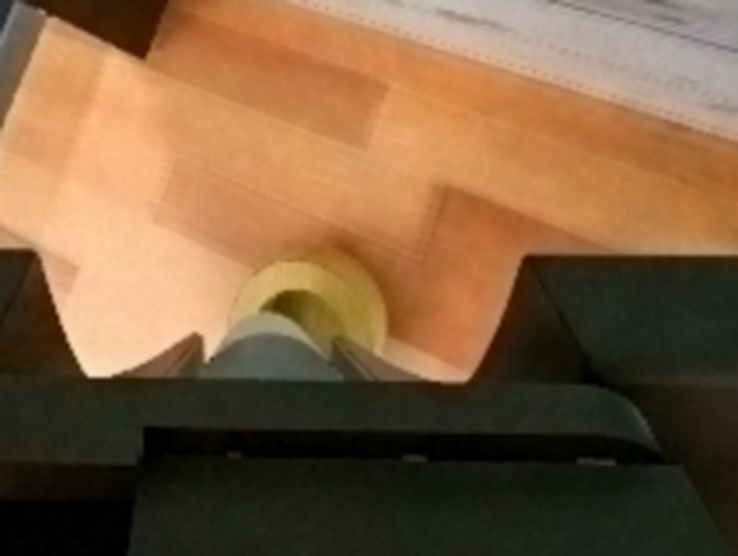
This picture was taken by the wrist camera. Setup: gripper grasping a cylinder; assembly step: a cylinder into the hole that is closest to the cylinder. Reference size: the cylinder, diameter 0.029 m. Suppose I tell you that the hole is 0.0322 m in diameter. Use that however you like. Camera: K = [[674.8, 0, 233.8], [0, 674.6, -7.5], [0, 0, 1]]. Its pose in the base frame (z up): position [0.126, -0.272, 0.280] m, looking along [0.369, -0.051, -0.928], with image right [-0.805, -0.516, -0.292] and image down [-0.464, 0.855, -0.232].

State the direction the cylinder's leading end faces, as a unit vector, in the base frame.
[0.13, 0.27, -0.95]

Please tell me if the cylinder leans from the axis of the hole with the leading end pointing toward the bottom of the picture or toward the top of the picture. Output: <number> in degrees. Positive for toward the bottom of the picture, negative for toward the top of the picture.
9

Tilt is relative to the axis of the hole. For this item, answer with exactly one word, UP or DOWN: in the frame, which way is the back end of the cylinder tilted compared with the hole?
UP

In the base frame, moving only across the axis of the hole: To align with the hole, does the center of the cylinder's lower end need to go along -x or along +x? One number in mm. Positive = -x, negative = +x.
2.5

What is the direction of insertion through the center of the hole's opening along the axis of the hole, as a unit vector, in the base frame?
[0.00, 0.00, -1.00]

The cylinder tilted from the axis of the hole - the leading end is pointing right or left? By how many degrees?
Left, 15°

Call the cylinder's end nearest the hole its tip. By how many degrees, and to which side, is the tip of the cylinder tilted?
15° to the left

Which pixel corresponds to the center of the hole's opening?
(298, 341)

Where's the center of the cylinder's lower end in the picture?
(266, 367)

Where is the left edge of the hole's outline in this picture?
(251, 338)

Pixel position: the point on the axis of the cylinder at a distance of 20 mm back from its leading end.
(266, 376)

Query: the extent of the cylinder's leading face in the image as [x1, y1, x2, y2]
[215, 312, 316, 426]

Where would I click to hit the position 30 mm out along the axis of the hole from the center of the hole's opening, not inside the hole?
(277, 367)

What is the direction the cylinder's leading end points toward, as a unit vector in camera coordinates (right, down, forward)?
[0.04, 0.39, 0.92]

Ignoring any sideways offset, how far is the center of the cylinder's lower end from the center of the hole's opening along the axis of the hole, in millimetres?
Hard to tell from this far: roughly 25 to 51 mm. A closer look would help.

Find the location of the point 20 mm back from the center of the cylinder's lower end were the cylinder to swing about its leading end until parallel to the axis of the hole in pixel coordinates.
(247, 389)

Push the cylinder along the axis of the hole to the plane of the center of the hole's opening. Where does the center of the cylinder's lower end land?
(289, 341)
